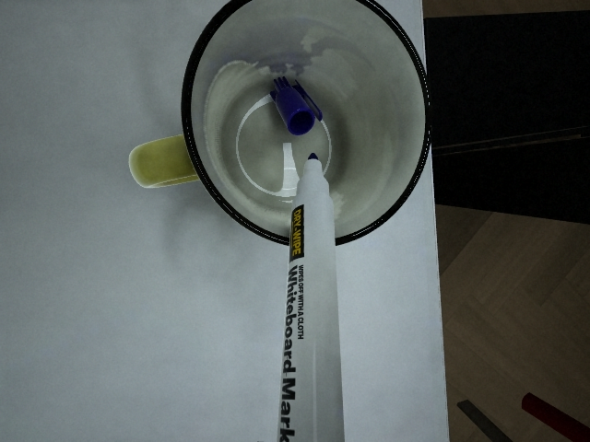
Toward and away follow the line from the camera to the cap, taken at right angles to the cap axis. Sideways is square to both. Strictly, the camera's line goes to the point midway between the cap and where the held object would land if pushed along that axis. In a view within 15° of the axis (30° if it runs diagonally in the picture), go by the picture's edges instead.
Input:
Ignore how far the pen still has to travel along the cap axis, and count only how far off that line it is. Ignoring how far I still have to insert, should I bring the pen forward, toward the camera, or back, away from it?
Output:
I should bring it back.
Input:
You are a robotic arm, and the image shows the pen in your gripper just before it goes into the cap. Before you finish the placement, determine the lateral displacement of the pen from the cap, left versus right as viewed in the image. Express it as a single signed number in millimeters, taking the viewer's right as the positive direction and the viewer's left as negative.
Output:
-3 mm
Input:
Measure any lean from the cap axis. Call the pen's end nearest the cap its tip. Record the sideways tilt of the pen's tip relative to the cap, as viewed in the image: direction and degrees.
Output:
Right, 19.2°
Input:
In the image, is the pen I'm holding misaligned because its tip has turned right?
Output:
Yes
